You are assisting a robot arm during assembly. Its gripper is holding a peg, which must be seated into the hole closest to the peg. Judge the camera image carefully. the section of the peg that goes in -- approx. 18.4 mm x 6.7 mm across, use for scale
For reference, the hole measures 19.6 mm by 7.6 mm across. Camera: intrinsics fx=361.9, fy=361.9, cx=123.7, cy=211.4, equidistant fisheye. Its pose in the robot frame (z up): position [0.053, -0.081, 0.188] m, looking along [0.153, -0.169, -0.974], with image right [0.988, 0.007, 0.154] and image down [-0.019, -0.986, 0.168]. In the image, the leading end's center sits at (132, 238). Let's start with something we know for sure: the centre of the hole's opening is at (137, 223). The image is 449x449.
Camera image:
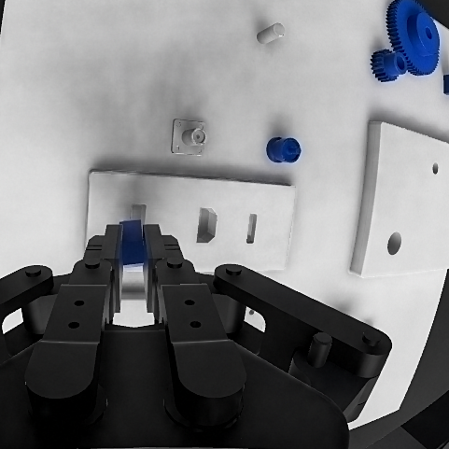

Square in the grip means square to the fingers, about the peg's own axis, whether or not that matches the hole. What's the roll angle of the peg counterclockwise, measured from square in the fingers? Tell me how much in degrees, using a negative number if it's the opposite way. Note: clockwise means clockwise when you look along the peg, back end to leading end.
7
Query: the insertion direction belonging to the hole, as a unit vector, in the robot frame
[0.00, 0.00, -1.00]
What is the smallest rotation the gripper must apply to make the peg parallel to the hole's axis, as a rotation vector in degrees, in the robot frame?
[1, 10, 0]
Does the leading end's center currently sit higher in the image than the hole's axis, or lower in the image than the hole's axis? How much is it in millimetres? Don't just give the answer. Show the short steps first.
Leading end at (132, 238), hole at (137, 223)
Gap along the axis ≈ 7.2 mm
Pushed straight in, it lands at (130, 235)
Its miss has a component of 11.2 px toward the bottom of the picture
Scale that way ≈ 1.97 px/mm
Offset = 11.2 / 1.97 = 5.7 mm
=> 5.7 mm lower
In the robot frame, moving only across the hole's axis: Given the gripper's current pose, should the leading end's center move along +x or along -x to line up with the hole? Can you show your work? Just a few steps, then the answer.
Move right ≈ 3.6 mm, along [1.00, 0.01, 0.00]
Move toward the bottom of the picture ≈ -5.7 mm, along [0.01, -1.00, 0.00]
x: 3.6 × 1.0 + -5.7 × 0.01 = 3.5 mm
=> +x
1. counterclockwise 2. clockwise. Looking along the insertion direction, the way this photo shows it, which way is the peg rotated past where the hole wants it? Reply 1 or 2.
1
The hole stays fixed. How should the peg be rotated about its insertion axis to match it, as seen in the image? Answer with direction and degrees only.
clockwise 11 degrees
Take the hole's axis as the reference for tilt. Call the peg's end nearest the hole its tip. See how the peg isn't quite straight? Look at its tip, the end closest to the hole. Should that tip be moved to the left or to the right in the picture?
Left
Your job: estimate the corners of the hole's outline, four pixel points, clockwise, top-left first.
(131, 203), (146, 204), (143, 242), (128, 242)
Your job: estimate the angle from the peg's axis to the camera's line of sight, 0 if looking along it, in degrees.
13
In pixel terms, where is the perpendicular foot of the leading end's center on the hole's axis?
(140, 226)
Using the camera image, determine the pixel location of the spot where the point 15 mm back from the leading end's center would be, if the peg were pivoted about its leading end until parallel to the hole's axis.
(138, 246)
